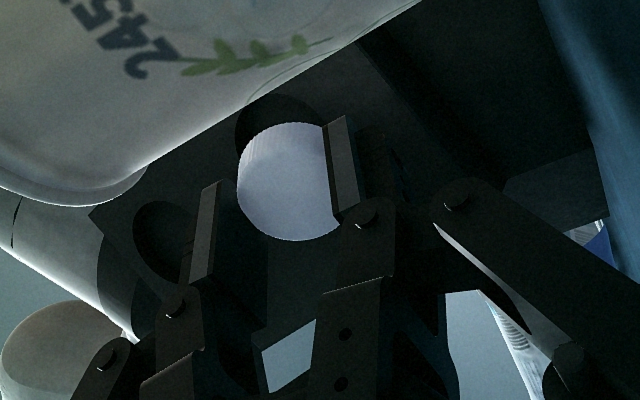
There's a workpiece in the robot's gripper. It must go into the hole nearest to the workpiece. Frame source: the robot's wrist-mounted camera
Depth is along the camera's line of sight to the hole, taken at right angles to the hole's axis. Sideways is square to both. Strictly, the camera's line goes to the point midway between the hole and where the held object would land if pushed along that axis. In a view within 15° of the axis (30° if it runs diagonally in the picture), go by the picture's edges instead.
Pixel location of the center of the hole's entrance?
(283, 147)

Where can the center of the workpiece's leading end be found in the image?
(296, 171)

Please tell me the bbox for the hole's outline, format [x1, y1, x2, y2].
[234, 93, 334, 197]

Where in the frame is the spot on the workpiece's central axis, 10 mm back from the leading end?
(296, 192)

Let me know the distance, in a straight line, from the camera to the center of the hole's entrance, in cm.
20.7 cm

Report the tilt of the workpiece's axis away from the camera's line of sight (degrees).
34°

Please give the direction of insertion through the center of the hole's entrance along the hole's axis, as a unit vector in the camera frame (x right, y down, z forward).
[0.40, -0.40, 0.82]

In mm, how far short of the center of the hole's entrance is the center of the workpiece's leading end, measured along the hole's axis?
18.3 mm

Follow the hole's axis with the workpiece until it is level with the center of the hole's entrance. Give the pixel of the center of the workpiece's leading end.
(322, 149)

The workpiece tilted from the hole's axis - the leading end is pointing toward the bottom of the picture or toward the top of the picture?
Up

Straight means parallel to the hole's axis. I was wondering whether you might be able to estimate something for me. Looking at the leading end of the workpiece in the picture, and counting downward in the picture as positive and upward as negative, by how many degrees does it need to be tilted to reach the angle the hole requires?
+24°

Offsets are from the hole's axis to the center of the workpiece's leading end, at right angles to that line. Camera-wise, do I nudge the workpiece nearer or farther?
farther

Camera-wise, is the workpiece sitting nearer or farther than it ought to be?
nearer

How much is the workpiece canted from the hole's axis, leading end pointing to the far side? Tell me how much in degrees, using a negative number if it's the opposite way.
11

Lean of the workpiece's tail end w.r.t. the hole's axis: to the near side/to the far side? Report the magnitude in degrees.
Near side, 11°
